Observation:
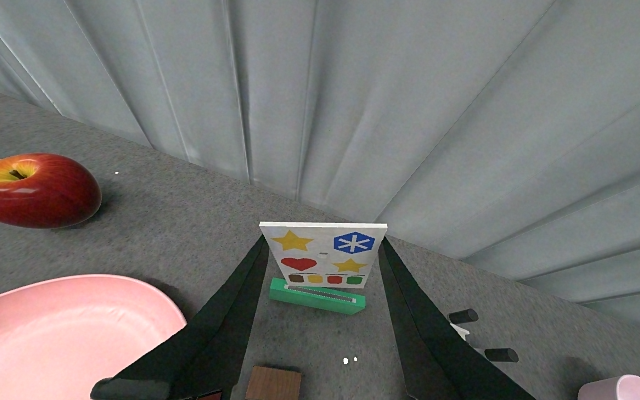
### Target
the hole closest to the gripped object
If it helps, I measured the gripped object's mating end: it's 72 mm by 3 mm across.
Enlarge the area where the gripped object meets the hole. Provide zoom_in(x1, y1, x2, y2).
zoom_in(220, 160, 420, 360)
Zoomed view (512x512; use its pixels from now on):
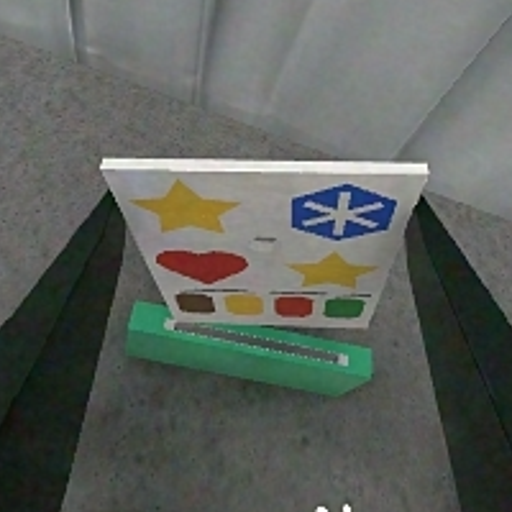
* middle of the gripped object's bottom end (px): (270, 321)
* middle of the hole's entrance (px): (258, 342)
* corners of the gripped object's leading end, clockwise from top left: (177, 313), (365, 320), (366, 329), (175, 322)
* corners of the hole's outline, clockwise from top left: (175, 320), (339, 354), (338, 363), (173, 329)
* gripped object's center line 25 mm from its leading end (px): (268, 297)
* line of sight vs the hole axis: 18 deg

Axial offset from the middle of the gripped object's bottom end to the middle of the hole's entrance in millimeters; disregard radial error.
Unclear at this size: roughly 28 to 52 mm. A closer look would help.
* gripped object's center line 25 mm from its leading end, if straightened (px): (287, 300)
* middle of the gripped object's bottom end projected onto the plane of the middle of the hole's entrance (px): (252, 343)
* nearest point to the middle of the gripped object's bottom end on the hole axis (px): (276, 320)

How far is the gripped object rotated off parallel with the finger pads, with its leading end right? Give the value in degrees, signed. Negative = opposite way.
0

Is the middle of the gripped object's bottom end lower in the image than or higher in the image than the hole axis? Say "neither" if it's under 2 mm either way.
neither

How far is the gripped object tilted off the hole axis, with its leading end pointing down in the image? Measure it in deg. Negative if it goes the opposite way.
2

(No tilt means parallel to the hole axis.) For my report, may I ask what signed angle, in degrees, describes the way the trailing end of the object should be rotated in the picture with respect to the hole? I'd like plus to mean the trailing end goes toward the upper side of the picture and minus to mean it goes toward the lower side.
-2°

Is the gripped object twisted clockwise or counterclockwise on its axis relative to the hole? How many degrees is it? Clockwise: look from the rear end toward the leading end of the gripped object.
5 deg counterclockwise

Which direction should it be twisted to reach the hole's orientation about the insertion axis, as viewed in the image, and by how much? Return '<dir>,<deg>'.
clockwise,5
